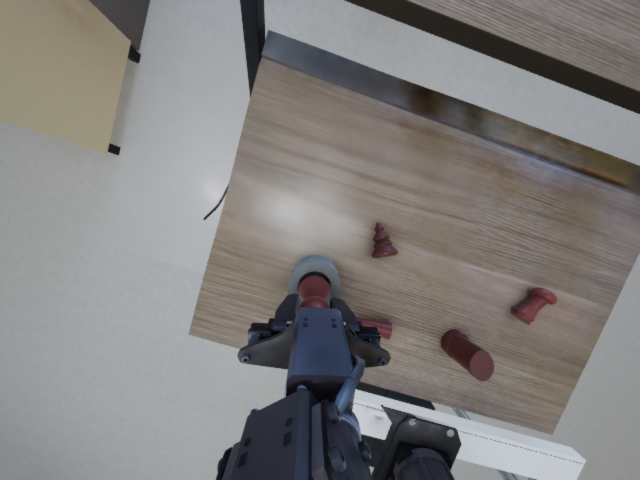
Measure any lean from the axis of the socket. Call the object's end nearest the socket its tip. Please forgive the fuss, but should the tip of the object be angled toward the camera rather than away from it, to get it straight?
No
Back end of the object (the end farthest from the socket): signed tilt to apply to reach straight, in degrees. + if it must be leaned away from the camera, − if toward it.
-3.7°
